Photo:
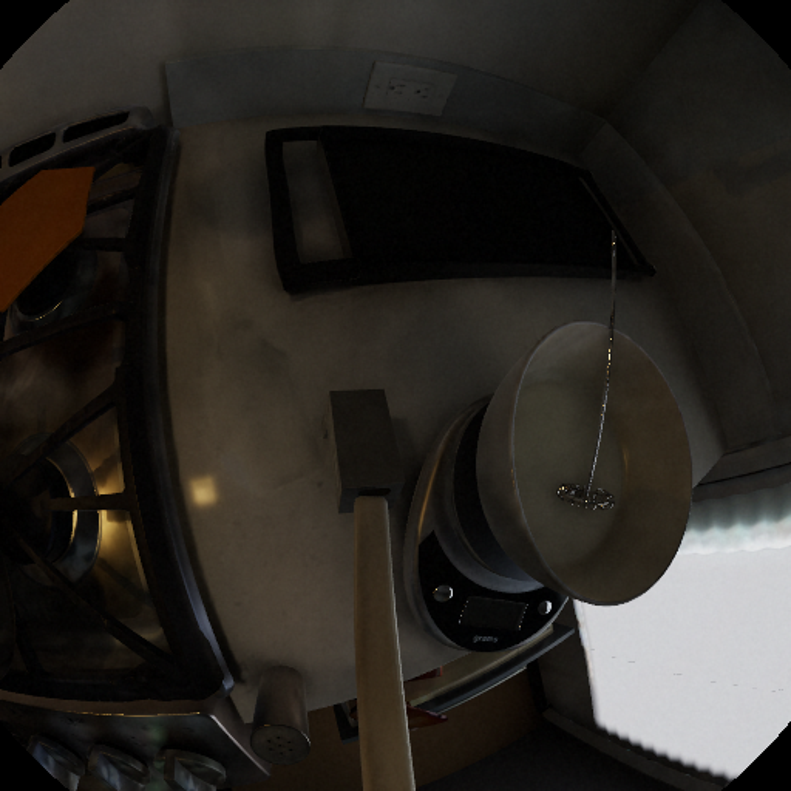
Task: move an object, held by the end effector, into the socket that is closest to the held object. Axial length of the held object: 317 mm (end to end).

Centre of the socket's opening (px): [373, 493]
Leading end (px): [370, 498]
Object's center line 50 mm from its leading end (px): [374, 600]
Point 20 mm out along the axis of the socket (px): [381, 532]
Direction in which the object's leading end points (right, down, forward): [-0.07, -0.57, 0.82]
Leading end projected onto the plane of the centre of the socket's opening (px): [368, 489]
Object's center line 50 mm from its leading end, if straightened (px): [392, 607]
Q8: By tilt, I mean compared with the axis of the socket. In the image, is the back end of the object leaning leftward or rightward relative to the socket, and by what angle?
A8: Leftward, 6.5°
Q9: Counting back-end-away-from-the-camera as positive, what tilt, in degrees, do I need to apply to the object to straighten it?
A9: 18.5 degrees
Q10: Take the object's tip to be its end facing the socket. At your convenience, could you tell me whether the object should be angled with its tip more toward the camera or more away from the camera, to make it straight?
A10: Toward
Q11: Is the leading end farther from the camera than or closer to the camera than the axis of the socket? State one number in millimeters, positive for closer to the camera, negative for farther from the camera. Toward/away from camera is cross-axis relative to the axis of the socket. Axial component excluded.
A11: 6
